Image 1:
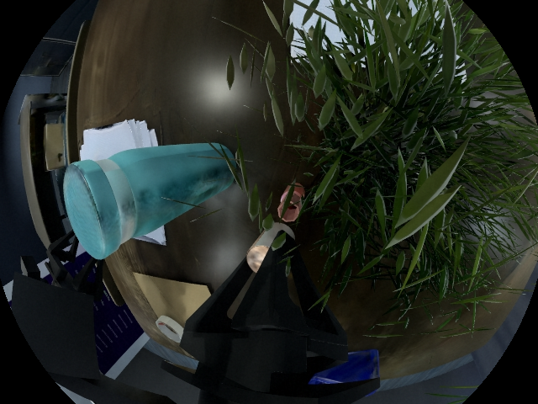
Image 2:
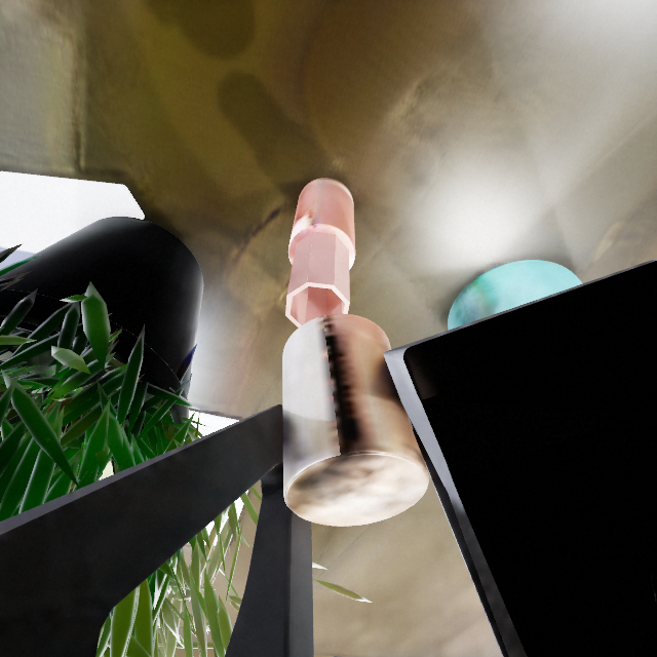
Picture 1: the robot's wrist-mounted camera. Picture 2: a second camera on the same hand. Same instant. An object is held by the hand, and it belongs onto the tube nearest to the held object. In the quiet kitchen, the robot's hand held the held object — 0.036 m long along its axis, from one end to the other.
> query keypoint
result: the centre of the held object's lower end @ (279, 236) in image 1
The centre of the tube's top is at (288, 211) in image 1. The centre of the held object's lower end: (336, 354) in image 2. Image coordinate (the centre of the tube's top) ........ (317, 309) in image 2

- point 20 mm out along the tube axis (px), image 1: (285, 219)
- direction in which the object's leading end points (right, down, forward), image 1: [0.32, -0.31, 0.89]
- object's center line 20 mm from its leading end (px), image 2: (346, 421)
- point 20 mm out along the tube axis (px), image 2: (313, 353)
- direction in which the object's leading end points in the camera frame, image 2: [-0.09, -0.65, 0.76]
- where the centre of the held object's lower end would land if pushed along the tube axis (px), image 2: (338, 284)
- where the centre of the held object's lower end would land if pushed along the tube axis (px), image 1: (284, 222)
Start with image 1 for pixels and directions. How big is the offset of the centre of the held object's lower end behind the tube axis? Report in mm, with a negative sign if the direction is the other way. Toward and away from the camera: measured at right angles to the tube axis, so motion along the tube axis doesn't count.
+11.6
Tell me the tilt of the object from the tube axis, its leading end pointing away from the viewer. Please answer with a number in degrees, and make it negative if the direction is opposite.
-3.8
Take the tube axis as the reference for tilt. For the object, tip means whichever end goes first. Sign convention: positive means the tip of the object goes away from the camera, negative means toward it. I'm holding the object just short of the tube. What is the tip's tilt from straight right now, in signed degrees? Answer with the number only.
-3.8
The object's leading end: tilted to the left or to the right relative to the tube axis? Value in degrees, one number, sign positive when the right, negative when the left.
+5.7
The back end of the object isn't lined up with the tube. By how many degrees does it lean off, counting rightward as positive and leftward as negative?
-5.7°
